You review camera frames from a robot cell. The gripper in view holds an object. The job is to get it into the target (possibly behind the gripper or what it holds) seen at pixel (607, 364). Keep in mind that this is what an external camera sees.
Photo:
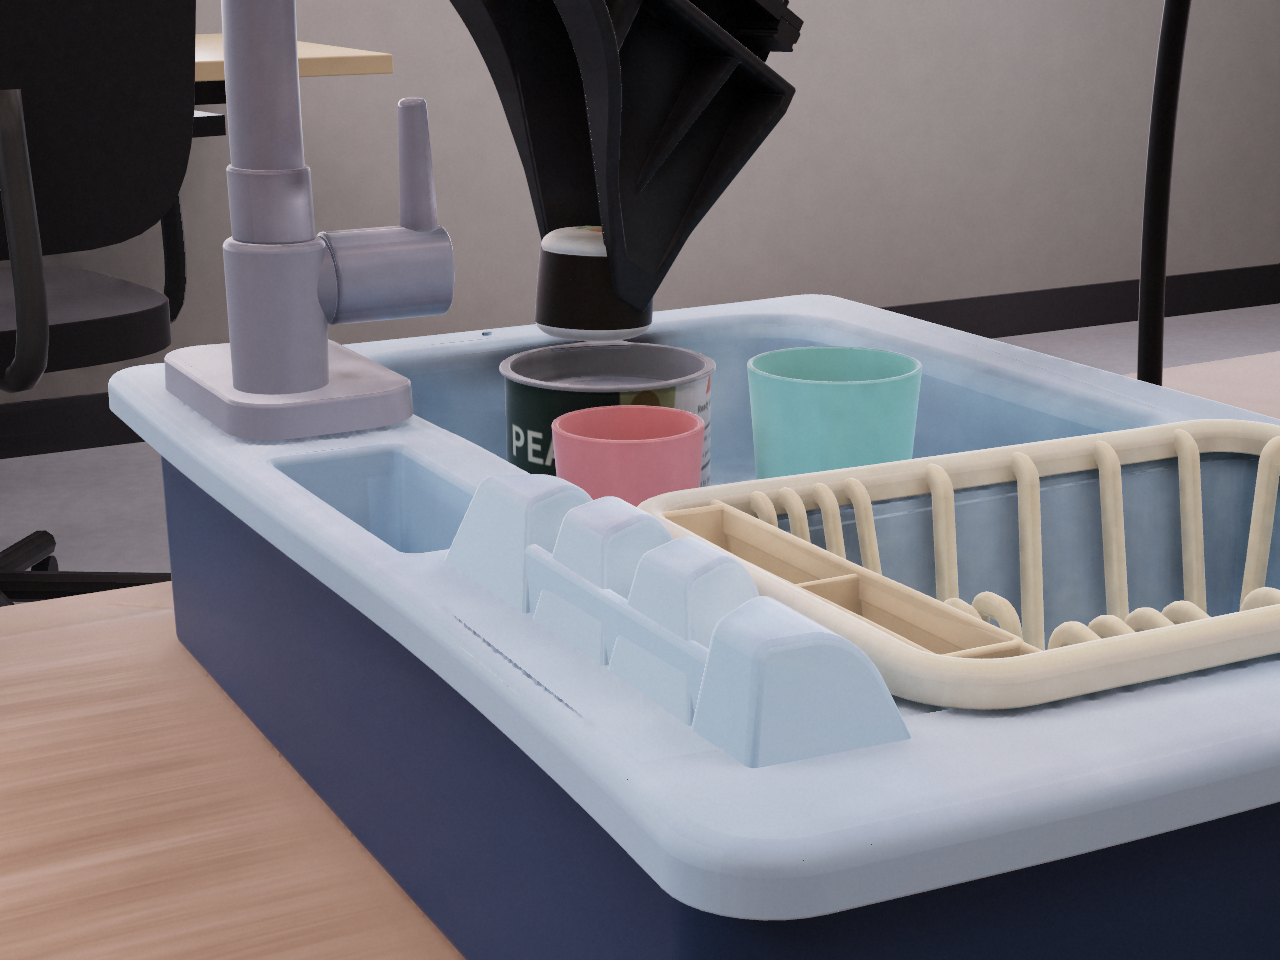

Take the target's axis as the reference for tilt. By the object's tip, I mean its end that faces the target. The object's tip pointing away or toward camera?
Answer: toward
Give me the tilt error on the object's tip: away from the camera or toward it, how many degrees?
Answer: Toward the camera, 3°
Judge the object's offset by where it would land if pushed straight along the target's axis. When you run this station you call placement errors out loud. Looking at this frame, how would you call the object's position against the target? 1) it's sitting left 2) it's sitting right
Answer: 1
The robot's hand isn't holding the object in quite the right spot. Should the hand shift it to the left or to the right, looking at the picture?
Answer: It should shift it to the right.
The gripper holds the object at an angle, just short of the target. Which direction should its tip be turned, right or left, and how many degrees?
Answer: Right, 3 degrees
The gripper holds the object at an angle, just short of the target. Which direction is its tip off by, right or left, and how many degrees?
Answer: Left, 3 degrees
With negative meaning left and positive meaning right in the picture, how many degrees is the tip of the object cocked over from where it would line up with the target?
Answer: -3°
